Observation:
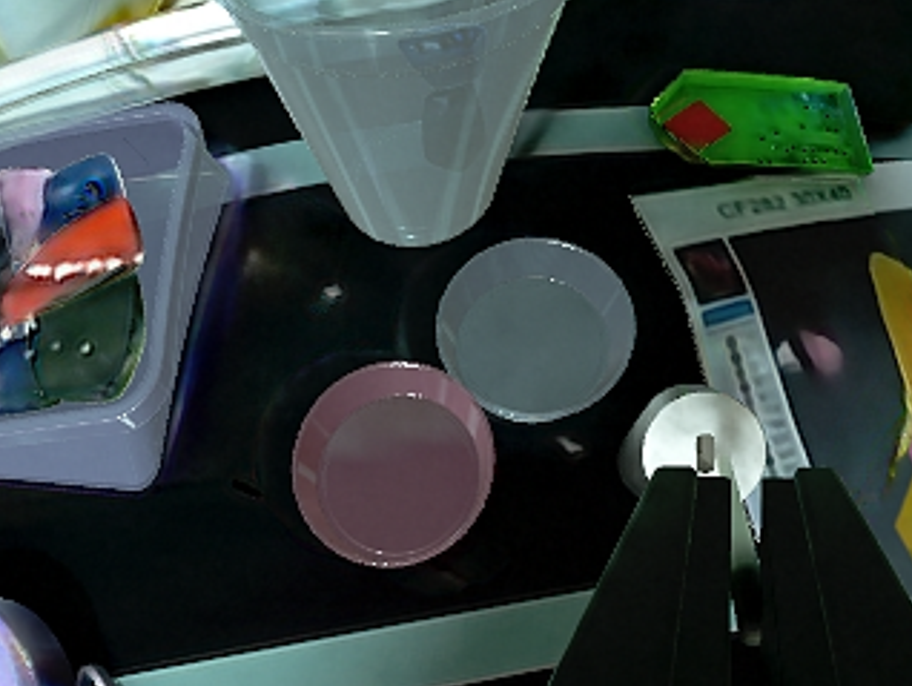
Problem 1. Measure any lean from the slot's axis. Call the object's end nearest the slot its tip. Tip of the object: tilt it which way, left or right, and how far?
7° to the left
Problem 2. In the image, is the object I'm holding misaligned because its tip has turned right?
Yes
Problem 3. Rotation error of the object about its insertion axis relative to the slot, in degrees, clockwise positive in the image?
-10
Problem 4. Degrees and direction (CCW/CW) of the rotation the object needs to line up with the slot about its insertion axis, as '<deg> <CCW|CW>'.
10 CW
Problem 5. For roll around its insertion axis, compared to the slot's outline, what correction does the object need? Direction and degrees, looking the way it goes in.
Clockwise 10°
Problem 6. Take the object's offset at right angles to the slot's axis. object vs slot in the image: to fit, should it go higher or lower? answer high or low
high
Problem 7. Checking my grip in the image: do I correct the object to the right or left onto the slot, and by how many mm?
Left, 4 mm
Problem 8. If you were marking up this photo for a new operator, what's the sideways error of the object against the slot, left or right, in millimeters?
Right, 4 mm
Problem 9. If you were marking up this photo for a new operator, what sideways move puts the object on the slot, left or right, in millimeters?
Left, 4 mm
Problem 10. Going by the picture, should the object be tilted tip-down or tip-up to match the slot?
tip-up
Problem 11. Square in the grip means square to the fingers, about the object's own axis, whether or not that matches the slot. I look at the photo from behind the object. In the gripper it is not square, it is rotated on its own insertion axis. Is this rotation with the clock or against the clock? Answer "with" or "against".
against
